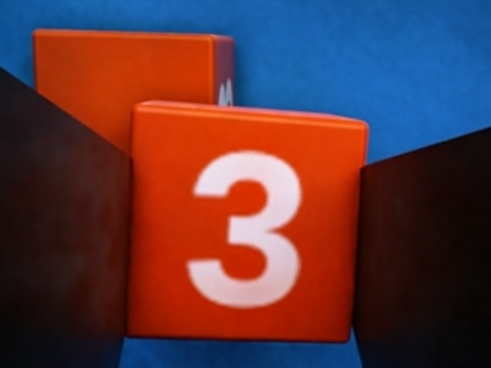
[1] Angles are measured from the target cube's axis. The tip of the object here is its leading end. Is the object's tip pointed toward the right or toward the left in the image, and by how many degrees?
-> Toward the left, 9°

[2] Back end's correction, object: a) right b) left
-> b

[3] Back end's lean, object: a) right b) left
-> a

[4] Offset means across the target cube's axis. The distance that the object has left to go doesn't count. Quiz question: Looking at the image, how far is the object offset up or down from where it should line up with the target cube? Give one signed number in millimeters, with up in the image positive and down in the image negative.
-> -12 mm

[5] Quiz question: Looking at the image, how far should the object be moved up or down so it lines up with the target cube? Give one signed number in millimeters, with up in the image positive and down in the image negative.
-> +12 mm

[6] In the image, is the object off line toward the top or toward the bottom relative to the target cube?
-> Toward the bottom

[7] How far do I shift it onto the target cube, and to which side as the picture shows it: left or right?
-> 19 mm to the left

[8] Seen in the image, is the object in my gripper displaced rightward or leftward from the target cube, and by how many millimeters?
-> Rightward, 19 mm

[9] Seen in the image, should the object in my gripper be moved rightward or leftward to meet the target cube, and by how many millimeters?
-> Leftward, 19 mm

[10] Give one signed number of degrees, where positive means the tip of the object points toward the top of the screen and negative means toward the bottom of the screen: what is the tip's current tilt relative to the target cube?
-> -3

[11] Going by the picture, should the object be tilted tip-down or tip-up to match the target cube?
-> tip-up

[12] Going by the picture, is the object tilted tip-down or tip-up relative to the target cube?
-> tip-down

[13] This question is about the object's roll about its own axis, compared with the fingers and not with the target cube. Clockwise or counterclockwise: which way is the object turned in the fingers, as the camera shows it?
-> clockwise

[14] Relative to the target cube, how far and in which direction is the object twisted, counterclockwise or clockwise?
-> It's twisted 3° clockwise.

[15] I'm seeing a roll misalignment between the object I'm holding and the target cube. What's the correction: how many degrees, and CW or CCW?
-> 3° CCW
